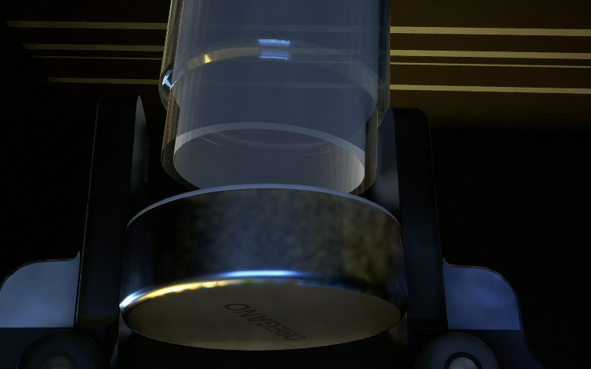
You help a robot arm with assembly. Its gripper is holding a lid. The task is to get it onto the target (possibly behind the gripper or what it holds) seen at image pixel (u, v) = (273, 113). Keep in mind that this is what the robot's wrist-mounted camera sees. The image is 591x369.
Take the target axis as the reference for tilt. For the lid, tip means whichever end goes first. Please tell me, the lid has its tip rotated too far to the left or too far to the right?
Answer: Too far to the left.

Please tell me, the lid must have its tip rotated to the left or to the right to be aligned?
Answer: To the right.

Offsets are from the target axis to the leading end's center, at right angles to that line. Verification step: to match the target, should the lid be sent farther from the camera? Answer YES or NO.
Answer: YES

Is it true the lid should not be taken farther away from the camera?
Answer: No

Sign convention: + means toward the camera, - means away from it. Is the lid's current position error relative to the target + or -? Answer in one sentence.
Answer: The error is +.

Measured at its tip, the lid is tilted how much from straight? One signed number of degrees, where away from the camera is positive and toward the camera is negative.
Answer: +3°

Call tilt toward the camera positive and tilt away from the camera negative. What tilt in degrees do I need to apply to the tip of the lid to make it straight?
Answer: +3°

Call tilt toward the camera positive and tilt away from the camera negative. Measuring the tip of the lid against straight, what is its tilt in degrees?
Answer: -3°
